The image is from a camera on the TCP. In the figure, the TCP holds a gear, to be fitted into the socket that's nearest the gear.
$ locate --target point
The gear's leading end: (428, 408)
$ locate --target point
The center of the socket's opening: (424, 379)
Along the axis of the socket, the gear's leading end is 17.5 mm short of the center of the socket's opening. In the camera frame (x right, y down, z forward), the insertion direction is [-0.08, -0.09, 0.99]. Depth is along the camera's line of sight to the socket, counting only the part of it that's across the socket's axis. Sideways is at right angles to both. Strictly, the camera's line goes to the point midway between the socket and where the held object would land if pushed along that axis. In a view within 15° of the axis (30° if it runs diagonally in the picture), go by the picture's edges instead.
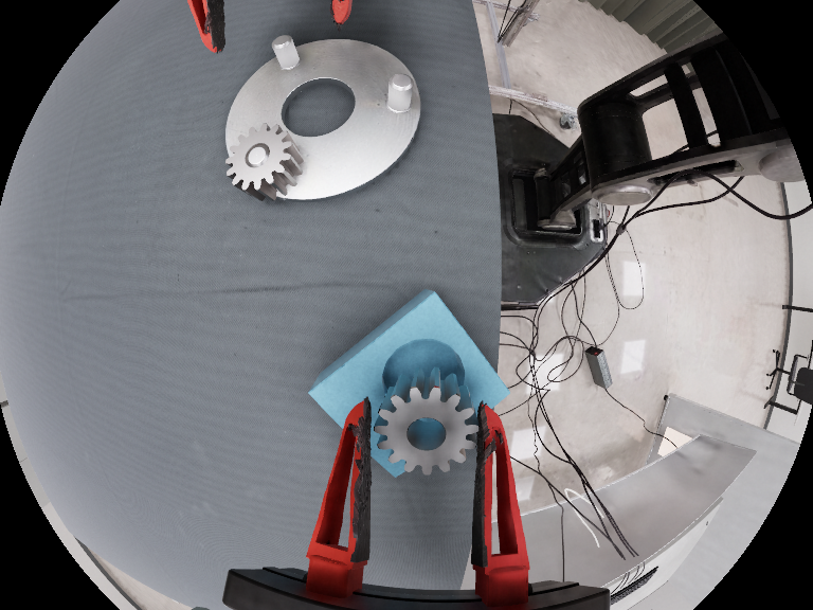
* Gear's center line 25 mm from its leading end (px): (426, 433)
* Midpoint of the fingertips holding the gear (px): (427, 403)
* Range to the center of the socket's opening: 15.3 cm
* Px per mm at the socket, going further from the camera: 1.7
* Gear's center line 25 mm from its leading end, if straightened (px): (437, 434)
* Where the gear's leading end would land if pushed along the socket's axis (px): (423, 394)

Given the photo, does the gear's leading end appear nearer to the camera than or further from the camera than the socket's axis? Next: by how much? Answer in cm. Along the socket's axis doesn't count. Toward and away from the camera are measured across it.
Further, 0.77 cm

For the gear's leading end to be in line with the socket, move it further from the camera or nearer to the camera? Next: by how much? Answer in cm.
Nearer, 0.77 cm

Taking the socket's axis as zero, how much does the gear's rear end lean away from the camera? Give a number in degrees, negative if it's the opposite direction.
-4

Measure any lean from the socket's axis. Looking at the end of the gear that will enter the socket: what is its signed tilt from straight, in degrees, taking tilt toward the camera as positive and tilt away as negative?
-4°

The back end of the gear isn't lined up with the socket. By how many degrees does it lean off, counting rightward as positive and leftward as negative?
-10°

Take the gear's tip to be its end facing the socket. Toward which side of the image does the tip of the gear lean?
Right
